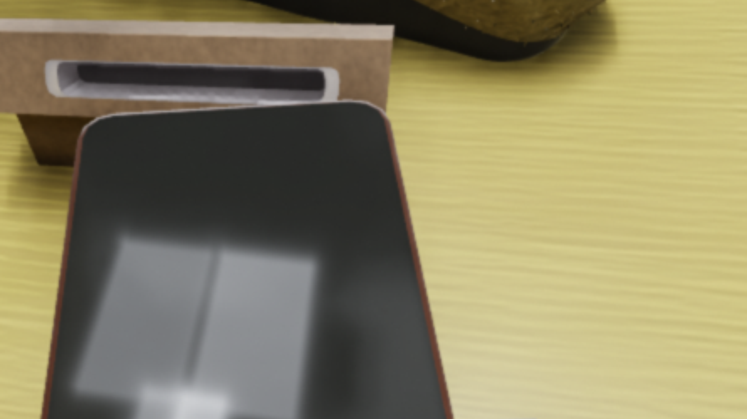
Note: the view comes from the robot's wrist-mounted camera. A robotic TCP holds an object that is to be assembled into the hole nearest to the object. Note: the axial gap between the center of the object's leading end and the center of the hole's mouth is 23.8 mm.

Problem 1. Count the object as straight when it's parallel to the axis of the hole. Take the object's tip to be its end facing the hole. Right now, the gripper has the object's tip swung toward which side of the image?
Left

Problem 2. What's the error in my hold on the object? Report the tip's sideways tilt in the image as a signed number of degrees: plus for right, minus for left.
-12°

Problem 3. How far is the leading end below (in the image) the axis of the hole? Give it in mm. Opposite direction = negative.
1.6

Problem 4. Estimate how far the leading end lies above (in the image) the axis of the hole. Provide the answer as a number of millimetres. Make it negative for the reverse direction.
-1.6

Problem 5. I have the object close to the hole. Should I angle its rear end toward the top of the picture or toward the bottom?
Top

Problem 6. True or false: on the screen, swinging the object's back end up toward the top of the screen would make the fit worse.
False

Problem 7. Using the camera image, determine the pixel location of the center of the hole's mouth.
x=186, y=83

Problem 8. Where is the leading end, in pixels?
x=231, y=116

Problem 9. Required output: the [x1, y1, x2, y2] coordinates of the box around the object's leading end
[95, 95, 369, 136]

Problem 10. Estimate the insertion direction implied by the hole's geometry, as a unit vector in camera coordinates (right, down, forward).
[0.22, -0.47, 0.86]

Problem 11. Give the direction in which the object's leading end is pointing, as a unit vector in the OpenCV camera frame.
[0.00, -0.80, 0.59]

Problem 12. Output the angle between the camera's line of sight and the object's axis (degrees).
41

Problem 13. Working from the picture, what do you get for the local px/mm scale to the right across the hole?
3.6

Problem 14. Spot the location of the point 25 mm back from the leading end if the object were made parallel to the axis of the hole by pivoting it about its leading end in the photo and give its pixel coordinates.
x=210, y=148

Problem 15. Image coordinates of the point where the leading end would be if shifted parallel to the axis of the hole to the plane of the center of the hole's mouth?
x=248, y=92

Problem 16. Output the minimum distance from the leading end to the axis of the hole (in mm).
17.2
